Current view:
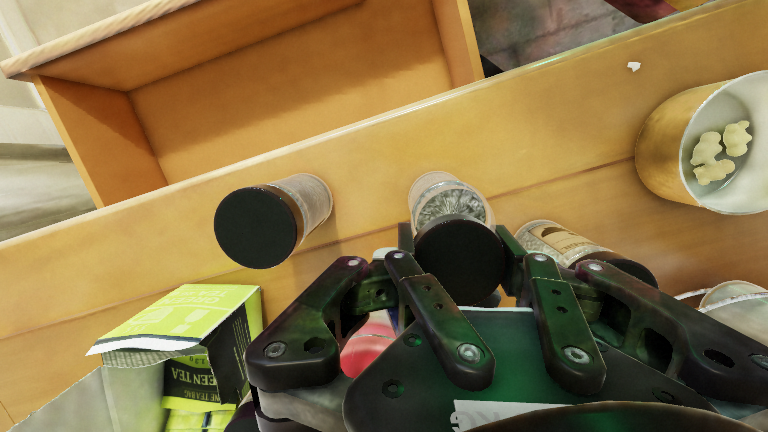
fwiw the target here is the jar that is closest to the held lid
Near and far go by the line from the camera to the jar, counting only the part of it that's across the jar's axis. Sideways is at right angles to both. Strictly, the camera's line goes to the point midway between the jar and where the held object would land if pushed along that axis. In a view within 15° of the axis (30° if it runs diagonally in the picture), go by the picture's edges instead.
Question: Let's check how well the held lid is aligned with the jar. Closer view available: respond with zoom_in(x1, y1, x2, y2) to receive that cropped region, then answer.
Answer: zoom_in(340, 100, 550, 310)
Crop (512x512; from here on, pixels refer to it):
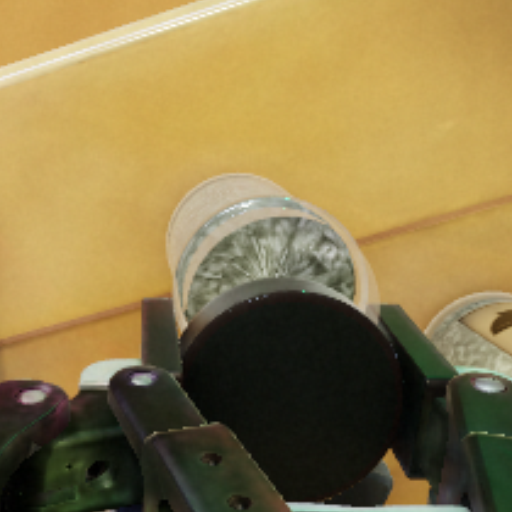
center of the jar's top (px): (270, 294)
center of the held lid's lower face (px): (276, 380)
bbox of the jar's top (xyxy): [174, 199, 368, 385]
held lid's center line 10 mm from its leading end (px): (285, 398)
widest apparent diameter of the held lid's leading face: 216 px
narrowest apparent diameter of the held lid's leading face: 199 px
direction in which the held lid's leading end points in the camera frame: [0.04, -0.23, 0.97]
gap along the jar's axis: 16 mm
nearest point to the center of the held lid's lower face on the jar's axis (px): (283, 313)
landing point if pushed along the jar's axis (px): (264, 356)
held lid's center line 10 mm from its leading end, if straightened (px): (285, 398)
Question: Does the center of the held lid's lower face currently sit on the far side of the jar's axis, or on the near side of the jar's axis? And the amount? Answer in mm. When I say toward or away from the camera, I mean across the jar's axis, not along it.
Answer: 12 mm to the far side
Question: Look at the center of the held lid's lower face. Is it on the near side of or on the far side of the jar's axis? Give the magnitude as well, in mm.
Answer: 12 mm to the far side
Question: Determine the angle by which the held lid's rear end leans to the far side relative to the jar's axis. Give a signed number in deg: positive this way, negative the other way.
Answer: 1
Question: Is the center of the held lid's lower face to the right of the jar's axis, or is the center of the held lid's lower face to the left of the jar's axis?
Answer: left
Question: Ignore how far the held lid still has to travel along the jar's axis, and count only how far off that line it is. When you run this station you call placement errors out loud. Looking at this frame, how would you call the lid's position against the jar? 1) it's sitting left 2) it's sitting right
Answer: 1
